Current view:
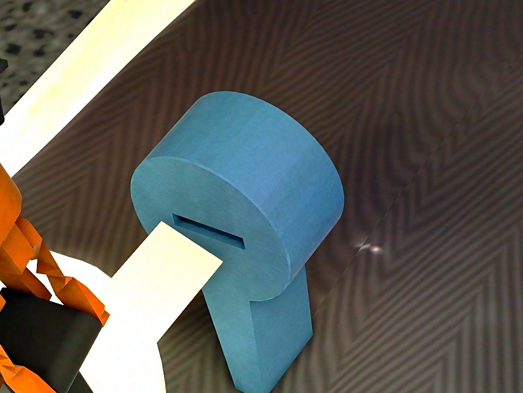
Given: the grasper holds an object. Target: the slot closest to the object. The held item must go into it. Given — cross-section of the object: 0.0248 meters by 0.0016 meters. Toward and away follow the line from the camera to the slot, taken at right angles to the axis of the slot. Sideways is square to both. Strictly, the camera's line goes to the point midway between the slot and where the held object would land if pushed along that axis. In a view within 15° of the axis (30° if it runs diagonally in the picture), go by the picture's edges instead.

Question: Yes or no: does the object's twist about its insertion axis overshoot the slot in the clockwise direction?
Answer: Yes

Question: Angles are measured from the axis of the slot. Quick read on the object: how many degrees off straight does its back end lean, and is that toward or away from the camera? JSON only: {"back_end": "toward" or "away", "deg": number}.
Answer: {"back_end": "toward", "deg": 7}

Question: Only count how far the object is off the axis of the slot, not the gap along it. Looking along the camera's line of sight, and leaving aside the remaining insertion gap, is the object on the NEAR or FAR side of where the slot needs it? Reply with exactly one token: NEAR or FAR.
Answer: FAR

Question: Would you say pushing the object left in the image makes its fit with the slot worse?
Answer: Yes
